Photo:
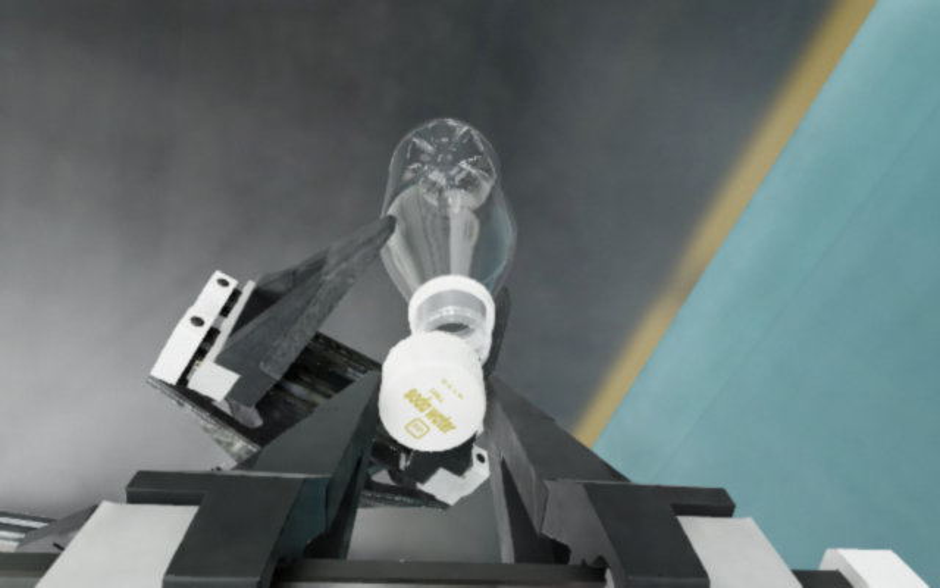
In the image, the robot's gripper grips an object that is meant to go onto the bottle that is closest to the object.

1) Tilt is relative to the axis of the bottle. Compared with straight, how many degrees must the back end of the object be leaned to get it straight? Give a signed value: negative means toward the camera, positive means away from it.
+9°

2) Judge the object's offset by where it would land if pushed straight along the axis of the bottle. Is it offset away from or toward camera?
Toward

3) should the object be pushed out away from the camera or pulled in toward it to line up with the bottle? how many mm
pushed out away from the camera, 3 mm

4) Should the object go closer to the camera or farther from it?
Farther

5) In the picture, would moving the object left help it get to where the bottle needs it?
No
